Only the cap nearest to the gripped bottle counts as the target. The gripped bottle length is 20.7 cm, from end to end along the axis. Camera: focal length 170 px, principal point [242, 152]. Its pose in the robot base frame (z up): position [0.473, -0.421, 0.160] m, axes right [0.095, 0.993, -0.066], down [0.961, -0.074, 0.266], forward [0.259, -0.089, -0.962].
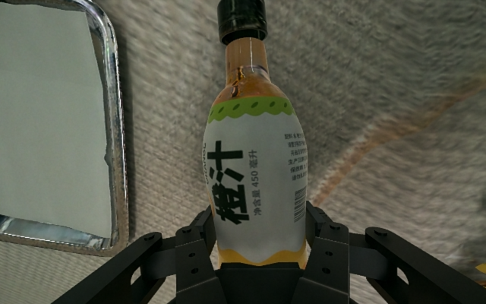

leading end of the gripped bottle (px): [245, 49]
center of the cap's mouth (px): [243, 38]
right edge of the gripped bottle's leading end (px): [264, 46]
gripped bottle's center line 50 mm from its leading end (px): [251, 124]
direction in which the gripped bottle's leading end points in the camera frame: [-0.09, -0.99, -0.06]
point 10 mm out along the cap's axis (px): [245, 55]
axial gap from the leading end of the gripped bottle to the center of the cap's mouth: 6 mm
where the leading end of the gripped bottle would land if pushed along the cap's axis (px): [244, 39]
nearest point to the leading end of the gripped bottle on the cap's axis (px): [244, 48]
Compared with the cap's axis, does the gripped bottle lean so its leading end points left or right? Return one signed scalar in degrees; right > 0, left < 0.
0
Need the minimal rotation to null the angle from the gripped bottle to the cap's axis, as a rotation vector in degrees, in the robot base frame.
[0, 12, 0]
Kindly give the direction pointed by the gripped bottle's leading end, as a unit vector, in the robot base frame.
[-0.98, -0.01, -0.20]
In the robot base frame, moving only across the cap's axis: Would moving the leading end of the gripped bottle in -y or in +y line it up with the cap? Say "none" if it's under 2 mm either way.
none
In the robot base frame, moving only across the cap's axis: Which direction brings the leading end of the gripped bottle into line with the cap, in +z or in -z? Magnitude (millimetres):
+z, 2 mm
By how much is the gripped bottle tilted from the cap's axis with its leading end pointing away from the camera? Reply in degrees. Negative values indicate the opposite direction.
12
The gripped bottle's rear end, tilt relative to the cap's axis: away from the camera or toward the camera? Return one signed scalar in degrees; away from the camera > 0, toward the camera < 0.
-12
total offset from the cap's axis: 2 mm
